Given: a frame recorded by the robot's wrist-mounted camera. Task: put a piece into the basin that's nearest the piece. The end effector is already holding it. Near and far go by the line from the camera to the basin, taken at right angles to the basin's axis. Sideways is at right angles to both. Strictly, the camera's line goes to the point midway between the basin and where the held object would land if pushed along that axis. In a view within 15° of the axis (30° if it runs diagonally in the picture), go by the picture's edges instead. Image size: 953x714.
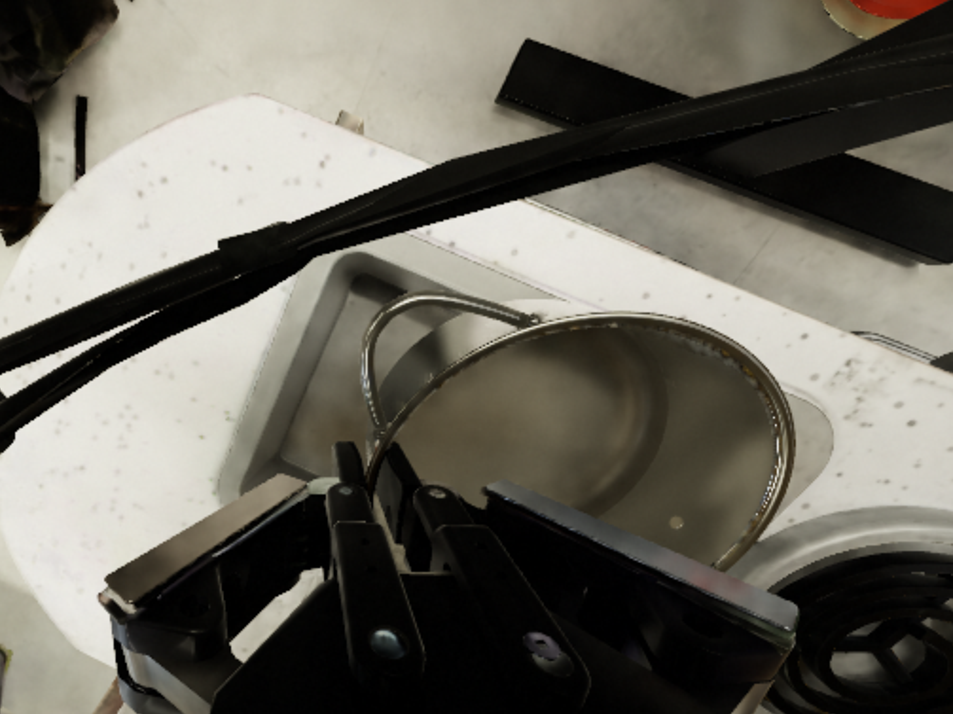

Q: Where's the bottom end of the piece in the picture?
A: (496, 426)
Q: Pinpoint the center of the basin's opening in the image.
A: (474, 478)
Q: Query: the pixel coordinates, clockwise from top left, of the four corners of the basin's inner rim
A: (342, 243), (808, 441), (583, 673), (232, 504)
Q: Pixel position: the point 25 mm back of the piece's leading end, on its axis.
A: (515, 454)
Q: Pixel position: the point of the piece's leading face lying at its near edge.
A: (441, 334)
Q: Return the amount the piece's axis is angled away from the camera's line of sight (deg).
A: 33
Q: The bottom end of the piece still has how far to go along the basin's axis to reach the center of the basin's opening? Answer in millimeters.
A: 21.8 mm
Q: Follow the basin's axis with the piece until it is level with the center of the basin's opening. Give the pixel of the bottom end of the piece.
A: (485, 413)
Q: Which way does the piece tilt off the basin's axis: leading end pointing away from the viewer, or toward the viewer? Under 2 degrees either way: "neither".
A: toward
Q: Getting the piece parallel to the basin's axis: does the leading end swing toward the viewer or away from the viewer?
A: away
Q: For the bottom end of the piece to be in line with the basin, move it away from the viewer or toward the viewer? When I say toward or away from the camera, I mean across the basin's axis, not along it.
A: away
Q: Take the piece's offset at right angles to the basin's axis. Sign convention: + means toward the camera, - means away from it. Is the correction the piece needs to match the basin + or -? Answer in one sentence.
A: The correction is -.
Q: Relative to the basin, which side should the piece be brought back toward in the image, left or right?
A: Left
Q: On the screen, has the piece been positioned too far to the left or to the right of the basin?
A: It has been positioned too far to the right.
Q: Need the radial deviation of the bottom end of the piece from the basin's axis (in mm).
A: 35.7
